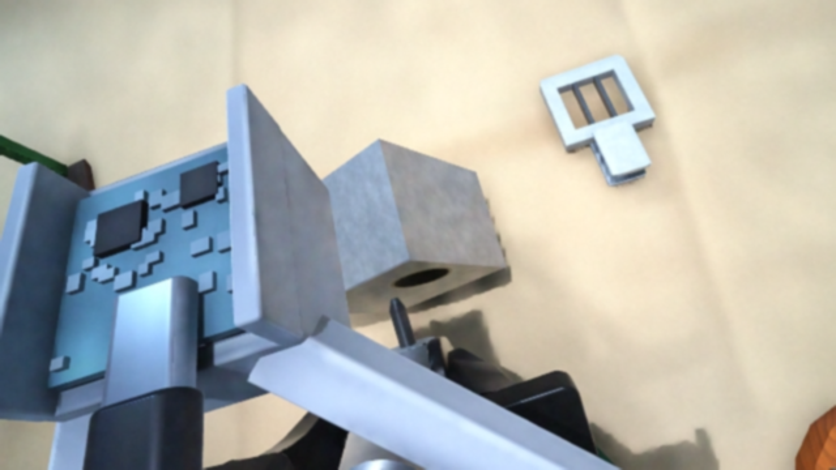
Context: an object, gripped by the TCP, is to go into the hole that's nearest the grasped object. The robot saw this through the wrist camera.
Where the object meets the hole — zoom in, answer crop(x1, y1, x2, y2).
crop(260, 190, 480, 410)
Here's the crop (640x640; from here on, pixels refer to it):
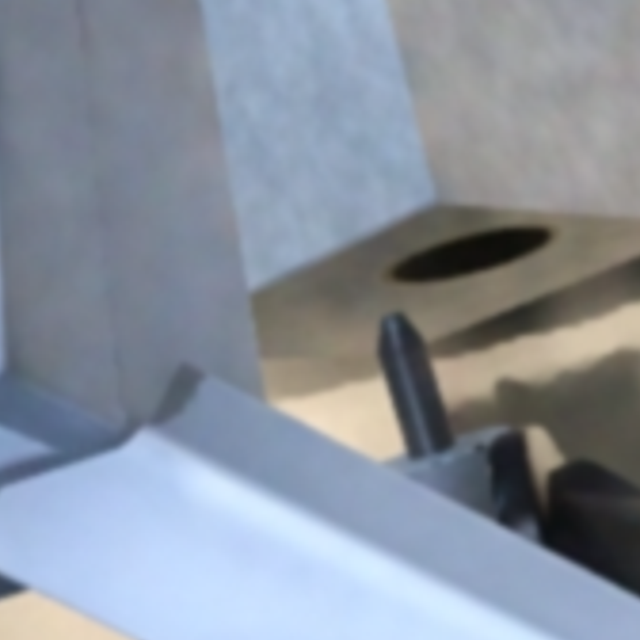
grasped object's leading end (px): (391, 314)
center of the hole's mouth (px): (471, 255)
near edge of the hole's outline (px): (469, 236)
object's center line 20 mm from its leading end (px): (439, 473)
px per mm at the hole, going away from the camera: 1.8
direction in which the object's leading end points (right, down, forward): [-0.30, -0.95, 0.10]
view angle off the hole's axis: 77°
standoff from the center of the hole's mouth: 5.8 mm
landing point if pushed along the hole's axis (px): (380, 270)
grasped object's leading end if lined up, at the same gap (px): (483, 298)
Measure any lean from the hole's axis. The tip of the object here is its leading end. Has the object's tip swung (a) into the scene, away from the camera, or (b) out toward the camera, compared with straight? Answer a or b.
b
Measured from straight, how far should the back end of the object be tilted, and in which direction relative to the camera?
12°, toward the camera
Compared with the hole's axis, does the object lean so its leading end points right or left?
left
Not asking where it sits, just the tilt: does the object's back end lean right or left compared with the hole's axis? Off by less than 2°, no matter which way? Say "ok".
right
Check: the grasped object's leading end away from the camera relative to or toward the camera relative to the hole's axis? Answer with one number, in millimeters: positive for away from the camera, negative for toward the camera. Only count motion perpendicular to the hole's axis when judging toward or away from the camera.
-4.7
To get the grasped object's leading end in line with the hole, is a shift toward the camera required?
no
